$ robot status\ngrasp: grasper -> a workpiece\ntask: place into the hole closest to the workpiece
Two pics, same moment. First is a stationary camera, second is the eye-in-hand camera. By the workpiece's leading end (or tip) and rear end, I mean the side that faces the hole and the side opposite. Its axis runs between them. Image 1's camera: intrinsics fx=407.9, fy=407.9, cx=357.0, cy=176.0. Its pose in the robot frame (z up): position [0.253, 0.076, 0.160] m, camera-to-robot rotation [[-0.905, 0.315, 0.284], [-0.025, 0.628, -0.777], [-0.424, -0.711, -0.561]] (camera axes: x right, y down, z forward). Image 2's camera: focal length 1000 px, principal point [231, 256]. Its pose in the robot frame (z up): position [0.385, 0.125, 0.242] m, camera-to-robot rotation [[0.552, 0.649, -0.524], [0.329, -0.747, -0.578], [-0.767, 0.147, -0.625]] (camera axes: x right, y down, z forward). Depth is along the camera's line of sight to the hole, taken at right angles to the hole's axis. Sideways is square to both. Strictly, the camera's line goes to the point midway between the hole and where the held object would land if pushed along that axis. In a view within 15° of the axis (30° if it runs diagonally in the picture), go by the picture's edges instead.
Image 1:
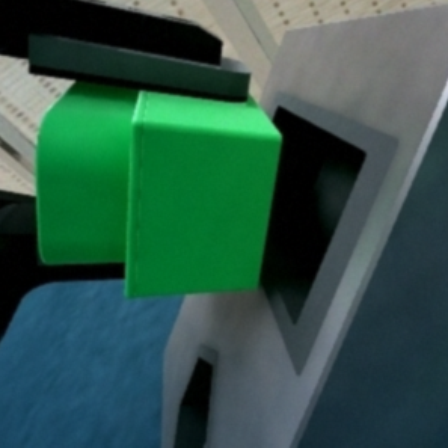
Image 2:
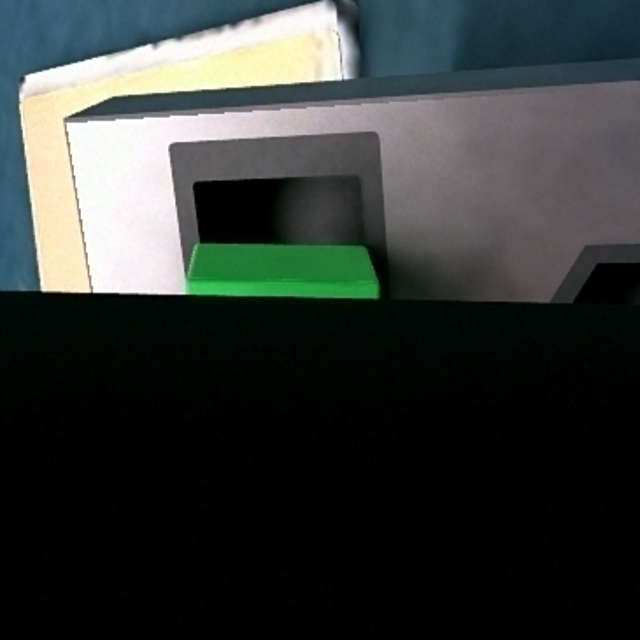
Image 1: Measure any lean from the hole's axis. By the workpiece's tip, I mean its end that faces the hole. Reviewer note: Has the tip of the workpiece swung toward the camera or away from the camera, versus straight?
The tip has swung 2° toward the camera.
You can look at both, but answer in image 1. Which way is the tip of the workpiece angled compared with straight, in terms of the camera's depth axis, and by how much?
Toward the camera, 2°
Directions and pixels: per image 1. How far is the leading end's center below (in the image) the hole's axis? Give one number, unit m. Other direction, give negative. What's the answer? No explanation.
-0.003
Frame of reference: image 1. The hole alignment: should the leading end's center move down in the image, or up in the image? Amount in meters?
0.003 m down
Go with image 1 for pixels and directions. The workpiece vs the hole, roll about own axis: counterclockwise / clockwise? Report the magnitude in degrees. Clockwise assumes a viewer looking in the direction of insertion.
7° clockwise
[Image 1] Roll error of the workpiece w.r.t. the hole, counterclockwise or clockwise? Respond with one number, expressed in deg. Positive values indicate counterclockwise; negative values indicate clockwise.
-7
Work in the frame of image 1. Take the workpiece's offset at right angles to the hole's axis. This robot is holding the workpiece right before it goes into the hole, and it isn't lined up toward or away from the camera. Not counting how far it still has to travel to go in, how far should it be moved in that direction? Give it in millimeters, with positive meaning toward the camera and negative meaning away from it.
+10 mm
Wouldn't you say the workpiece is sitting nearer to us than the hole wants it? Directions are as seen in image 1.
No
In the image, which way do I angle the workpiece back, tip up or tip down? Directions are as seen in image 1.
Tip down
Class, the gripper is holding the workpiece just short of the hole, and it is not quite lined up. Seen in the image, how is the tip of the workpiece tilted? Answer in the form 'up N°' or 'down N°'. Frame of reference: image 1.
up 14°
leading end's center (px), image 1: [242, 158]
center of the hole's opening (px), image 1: [284, 186]
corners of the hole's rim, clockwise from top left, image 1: [278, 105], [367, 152], [294, 327], [240, 203]
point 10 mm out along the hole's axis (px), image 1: [243, 173]
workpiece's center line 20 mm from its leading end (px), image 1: [152, 151]
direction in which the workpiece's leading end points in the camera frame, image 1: [0.90, 0.06, 0.44]
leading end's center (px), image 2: [276, 402]
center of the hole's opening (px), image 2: [289, 336]
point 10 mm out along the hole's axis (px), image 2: [278, 356]
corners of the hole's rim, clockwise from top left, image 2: [192, 181], [360, 174], [382, 483], [228, 476]
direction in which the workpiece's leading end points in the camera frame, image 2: [0.03, -0.28, 0.96]
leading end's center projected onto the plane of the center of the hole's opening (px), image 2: [287, 382]
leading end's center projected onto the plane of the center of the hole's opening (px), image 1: [276, 169]
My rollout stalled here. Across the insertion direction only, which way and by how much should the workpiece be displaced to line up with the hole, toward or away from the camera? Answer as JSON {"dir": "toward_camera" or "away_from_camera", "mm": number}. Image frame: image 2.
{"dir": "toward_camera", "mm": 9}
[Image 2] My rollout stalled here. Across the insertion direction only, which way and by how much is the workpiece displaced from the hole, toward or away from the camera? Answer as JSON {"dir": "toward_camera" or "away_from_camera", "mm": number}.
{"dir": "away_from_camera", "mm": 9}
